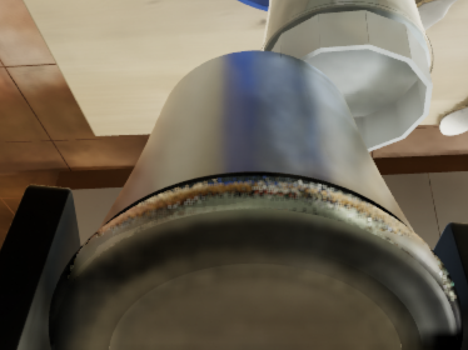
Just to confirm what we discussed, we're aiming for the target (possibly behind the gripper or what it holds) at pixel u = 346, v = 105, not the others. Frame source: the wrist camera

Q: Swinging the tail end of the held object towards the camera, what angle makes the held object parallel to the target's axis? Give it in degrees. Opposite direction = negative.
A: -19

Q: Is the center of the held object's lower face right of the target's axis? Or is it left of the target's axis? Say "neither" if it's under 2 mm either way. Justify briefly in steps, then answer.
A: Leading end at (255, 137), target at (346, 105)
Gap along the axis ≈ 12.6 mm
Pushed straight on, it lands at (257, 99)
Its miss has a component of 88.7 px left
Scale that way ≈ 3.83 px/mm
Offset = 88.7 / 3.83 = 23.2 mm
Answer: Left

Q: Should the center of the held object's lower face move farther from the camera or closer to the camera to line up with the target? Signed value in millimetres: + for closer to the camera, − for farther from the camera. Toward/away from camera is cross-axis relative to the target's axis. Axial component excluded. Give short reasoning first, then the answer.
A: Leading end at (255, 137), target at (346, 105)
Gap along the axis ≈ 12.6 mm
Pushed straight on, it lands at (257, 99)
Its miss has a component of 6.4 px closer to the camera
Scale that way ≈ 2.5 px/mm
Offset = 6.4 / 2.5 = 2.6 mm
Answer: -2.6

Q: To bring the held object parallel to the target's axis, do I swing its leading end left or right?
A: Right
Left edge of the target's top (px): (262, 106)
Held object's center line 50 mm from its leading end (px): (255, 298)
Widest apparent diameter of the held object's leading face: 194 px
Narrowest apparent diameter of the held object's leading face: 161 px
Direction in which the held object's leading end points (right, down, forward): [0.01, -0.52, 0.86]
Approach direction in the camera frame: [0.05, -0.76, 0.64]
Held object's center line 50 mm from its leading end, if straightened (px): (243, 344)
